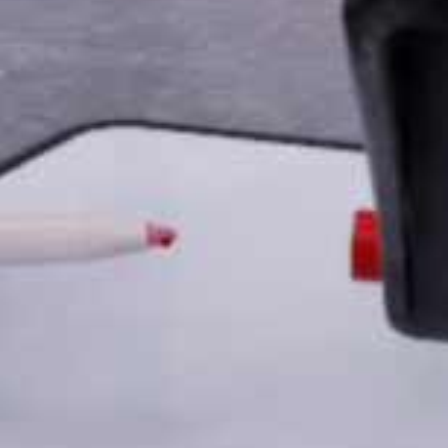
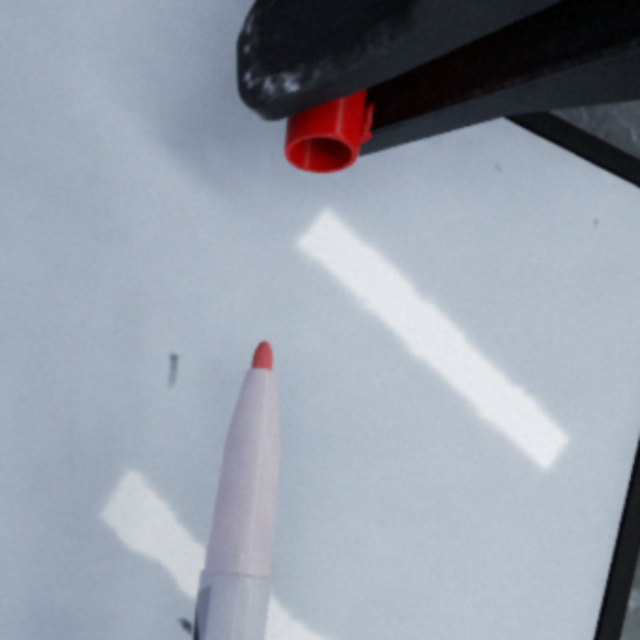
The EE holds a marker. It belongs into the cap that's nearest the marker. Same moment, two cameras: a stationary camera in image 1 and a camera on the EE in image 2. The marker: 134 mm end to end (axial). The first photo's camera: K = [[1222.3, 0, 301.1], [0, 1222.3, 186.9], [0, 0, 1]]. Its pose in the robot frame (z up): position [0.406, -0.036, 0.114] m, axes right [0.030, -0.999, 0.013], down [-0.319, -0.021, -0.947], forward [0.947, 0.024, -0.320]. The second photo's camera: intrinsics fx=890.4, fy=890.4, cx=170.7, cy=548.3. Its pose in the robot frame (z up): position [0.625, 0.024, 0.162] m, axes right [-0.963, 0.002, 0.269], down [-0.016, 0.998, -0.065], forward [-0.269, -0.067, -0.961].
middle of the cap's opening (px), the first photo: [354, 245]
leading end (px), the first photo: [176, 236]
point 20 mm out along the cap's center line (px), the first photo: [219, 238]
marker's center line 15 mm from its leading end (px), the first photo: [82, 238]
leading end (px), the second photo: [265, 341]
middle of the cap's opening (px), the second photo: [320, 154]
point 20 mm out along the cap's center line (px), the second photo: [306, 290]
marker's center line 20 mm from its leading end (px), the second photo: [247, 483]
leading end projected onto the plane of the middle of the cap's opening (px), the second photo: [285, 152]
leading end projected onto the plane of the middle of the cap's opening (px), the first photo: [357, 245]

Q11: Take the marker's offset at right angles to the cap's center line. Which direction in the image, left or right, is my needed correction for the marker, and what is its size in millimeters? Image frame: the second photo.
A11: Right, 4.9 mm

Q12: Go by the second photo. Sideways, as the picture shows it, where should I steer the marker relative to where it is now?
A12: Further right

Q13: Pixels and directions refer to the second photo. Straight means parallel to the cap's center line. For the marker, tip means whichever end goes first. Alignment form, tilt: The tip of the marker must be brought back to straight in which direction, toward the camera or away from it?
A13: The tip must be brought back 4° away from the camera.

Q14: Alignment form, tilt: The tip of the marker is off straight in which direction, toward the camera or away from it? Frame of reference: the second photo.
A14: The tip is off straight by 4° toward the camera.

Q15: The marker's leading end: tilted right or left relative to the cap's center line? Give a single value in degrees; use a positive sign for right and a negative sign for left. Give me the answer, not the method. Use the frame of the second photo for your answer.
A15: 1

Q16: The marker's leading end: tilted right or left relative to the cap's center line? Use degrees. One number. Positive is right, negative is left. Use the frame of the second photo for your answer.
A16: 1
